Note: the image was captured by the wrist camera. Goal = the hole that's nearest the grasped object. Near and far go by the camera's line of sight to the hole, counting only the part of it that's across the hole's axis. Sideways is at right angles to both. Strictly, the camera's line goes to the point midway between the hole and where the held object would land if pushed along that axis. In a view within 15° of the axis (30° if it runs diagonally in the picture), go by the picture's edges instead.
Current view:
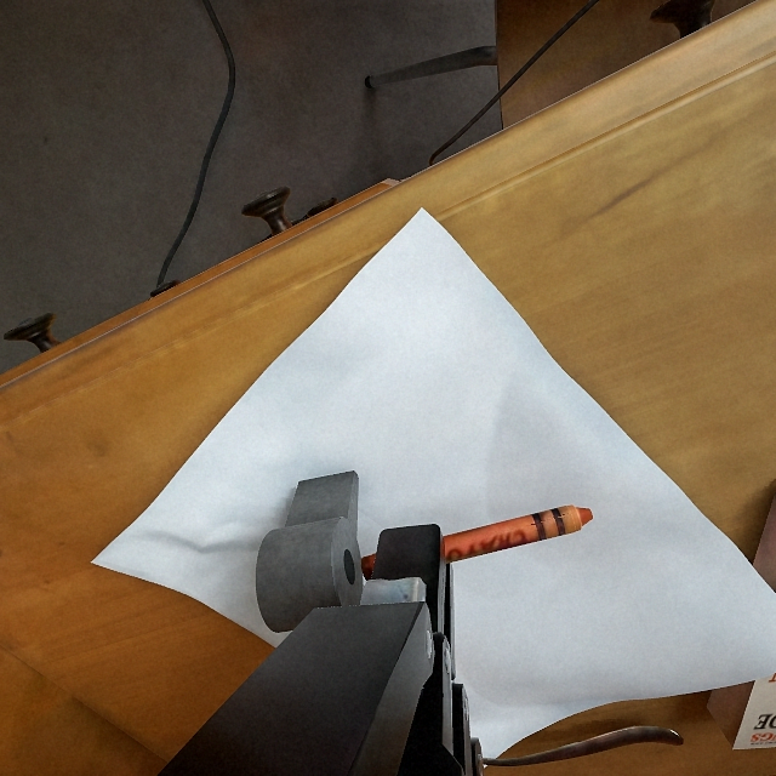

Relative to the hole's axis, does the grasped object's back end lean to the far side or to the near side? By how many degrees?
far side, 1°
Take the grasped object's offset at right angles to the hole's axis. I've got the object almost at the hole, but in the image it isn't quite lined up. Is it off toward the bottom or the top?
bottom
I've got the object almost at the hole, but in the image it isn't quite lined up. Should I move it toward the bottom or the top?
top
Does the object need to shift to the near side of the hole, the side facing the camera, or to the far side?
near
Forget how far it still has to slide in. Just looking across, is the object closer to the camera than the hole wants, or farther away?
farther away
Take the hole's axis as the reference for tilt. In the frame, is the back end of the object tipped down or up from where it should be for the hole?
up
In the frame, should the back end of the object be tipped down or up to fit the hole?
down
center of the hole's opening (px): (349, 566)
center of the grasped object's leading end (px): (364, 569)
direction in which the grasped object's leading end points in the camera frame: [-0.96, 0.27, 0.09]
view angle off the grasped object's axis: 76°
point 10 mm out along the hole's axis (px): (377, 562)
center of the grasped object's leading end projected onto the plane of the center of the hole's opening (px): (353, 571)
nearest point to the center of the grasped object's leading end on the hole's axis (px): (360, 564)
